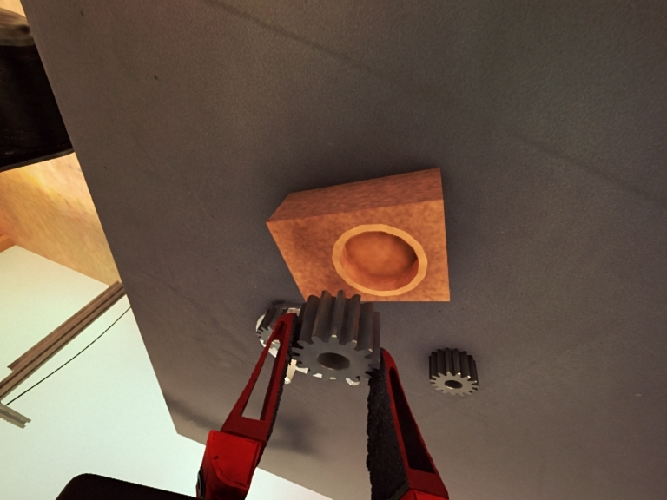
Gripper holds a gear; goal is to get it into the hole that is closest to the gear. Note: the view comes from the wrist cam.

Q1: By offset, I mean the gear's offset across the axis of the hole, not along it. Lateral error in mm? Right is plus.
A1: -13 mm

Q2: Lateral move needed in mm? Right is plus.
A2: 13 mm

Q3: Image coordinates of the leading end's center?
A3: (340, 316)

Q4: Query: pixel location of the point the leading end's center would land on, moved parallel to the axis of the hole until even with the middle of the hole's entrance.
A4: (354, 269)

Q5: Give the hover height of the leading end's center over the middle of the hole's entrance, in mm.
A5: 37

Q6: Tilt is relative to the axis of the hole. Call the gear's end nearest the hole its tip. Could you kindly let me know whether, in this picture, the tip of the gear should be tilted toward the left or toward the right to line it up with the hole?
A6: The tip should be tilted toward the right.

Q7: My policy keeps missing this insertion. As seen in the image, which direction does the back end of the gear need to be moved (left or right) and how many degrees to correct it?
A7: Left, 6.6 degrees

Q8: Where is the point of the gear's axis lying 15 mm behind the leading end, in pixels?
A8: (336, 341)

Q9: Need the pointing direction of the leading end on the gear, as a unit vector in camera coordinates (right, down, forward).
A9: [0.15, -0.64, 0.76]

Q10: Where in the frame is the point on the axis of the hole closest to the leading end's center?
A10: (367, 312)

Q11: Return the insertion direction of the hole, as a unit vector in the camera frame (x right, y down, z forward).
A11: [0.26, -0.62, 0.74]

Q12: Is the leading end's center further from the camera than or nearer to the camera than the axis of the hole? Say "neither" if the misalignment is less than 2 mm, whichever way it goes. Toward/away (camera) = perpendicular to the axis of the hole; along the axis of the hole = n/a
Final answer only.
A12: further

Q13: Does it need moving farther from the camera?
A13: No.

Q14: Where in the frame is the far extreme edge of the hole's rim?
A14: (370, 289)

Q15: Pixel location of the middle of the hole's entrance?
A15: (377, 263)

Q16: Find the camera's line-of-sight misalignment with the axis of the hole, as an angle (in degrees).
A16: 41.9

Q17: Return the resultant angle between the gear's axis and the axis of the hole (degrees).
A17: 6.6
